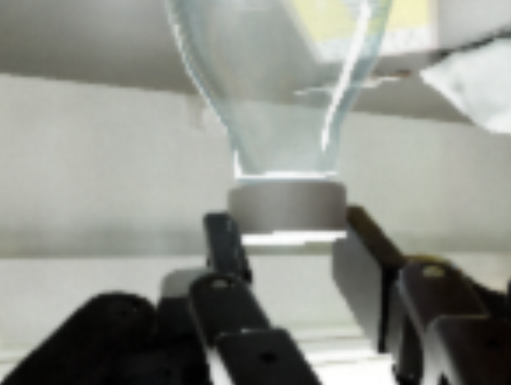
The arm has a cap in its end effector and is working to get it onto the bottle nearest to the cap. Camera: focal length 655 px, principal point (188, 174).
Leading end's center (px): (285, 190)
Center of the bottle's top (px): (286, 178)
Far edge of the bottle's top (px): (286, 185)
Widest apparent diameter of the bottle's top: 103 px
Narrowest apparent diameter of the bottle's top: 16 px
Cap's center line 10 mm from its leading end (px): (287, 230)
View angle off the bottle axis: 81.1°
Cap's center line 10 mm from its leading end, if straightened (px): (287, 230)
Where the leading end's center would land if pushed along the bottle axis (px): (284, 179)
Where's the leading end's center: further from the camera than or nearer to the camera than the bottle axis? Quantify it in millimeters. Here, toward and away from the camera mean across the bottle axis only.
Unclear from this view: somewhere between 5 mm nearer and 19 mm further. I'd look again from closer, or from another side.
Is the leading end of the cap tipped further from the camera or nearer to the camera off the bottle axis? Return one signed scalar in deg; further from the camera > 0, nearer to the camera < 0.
0.8
